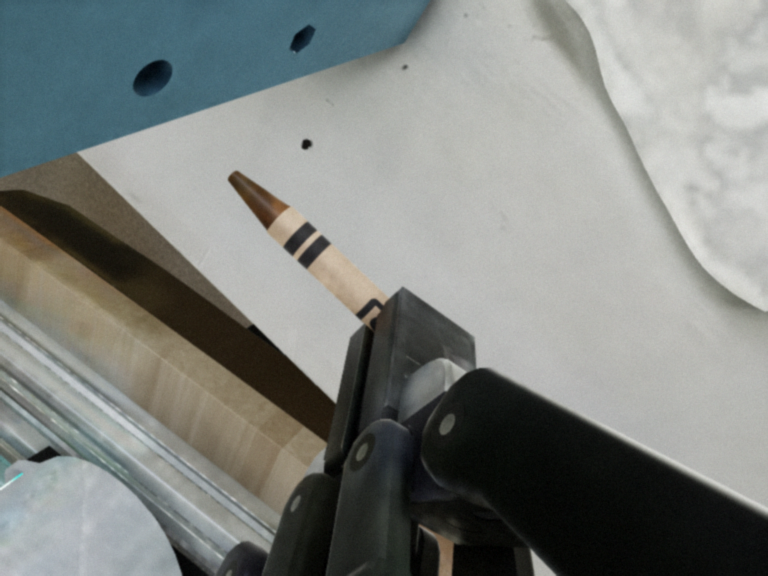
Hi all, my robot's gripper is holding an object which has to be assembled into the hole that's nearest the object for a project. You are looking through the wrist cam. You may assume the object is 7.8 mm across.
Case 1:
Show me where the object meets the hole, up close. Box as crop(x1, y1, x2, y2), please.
crop(40, 0, 370, 330)
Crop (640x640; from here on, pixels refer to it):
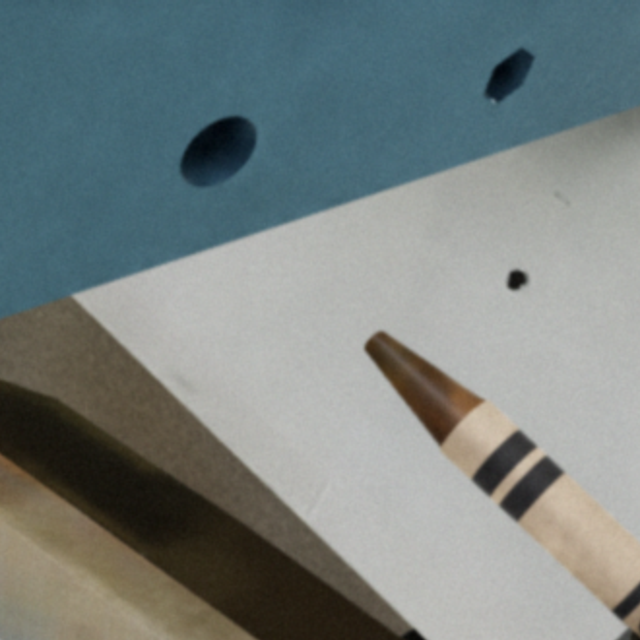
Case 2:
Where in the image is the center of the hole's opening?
(219, 152)
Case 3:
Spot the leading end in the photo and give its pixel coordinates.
(372, 339)
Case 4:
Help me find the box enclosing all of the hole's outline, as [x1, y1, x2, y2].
[180, 116, 256, 187]
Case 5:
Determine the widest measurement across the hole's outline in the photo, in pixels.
88
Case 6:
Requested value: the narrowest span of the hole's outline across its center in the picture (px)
54
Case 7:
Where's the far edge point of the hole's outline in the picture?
(237, 172)
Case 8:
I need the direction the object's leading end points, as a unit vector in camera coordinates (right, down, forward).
[-0.73, -0.69, -0.06]
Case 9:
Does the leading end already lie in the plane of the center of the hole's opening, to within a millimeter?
No
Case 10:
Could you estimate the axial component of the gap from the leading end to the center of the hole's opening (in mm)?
26
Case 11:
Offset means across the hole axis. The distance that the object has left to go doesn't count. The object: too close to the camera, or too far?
Too far
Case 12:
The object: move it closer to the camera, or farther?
Closer
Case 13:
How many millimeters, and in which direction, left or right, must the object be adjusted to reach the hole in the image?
2 mm, right
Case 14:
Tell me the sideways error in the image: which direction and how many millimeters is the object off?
Left, 2 mm
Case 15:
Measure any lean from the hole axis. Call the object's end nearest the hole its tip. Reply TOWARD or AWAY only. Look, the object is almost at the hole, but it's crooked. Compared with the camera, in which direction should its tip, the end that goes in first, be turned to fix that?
AWAY
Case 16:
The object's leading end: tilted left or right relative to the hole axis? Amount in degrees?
4 degrees left
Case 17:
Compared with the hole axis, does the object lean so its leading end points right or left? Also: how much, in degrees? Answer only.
4 degrees left
